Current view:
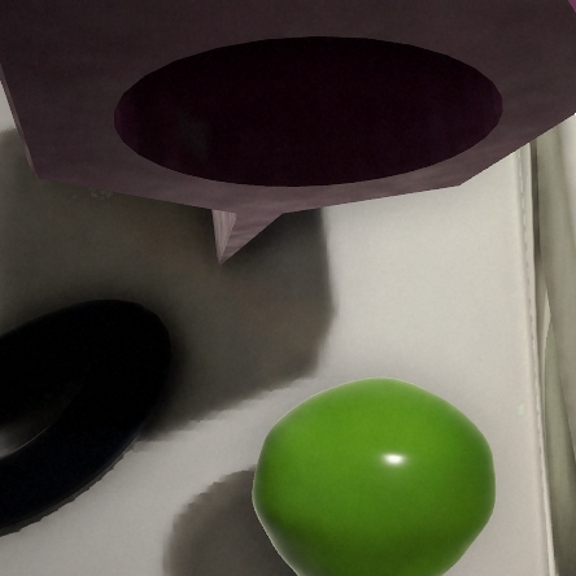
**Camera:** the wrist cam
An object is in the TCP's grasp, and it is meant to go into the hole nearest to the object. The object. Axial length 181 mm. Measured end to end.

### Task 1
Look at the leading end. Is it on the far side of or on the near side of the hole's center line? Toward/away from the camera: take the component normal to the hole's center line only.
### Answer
Far side
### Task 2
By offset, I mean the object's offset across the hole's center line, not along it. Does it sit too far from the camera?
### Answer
Yes.
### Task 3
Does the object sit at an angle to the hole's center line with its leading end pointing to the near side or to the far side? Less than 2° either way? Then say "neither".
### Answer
neither
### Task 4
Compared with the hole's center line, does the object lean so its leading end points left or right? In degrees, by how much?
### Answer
14° right
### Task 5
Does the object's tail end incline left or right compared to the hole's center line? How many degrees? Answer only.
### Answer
14° left
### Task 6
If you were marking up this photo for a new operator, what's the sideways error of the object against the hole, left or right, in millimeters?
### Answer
Right, 2 mm
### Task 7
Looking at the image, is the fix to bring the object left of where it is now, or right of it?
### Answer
The fix is to bring it left.
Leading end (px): x=389, y=377
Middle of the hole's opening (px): x=325, y=132
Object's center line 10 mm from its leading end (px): x=376, y=497
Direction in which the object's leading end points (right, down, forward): [0.10, -0.99, 0.08]
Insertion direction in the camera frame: [-0.15, -0.99, 0.08]
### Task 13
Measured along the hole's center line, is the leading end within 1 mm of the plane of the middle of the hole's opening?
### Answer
No
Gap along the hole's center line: 17 mm
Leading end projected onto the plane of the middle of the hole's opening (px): x=362, y=187
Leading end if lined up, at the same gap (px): x=361, y=388
